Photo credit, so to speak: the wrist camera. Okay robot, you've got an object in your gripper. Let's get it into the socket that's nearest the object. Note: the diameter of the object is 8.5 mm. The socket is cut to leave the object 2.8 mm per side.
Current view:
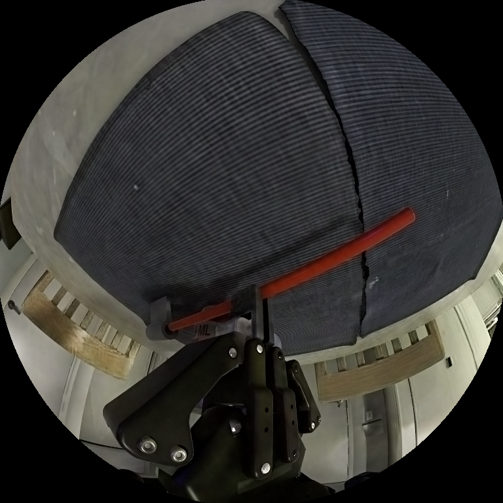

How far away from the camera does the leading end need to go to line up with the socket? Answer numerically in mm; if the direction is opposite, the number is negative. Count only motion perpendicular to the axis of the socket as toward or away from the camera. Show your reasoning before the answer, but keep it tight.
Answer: Leading end at [171, 327], socket at [170, 329]
Gap along the axis ≈ 7.7 mm
Pushed straight in, it lands at [168, 327]
Its miss has a component of 1.3 px towards the camera
Scale that way ≈ 0.72 px/mm
Offset = 1.3 / 0.72 = 1.8 mm
Answer: +1.8
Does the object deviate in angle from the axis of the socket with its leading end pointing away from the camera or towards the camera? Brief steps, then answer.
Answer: If it were straight, the object would be seen about 33° from end-on
It's seen about 30° from end-on
Its tail end leans 33 - 30 = 3° towards the camera, so its leading end points away from the camera
Answer: Away
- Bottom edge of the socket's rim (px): [171, 335]
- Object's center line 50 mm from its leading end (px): [198, 318]
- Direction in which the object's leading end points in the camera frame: [-0.78, 0.46, 0.43]
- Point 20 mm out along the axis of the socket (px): [179, 327]
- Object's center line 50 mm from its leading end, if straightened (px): [200, 320]
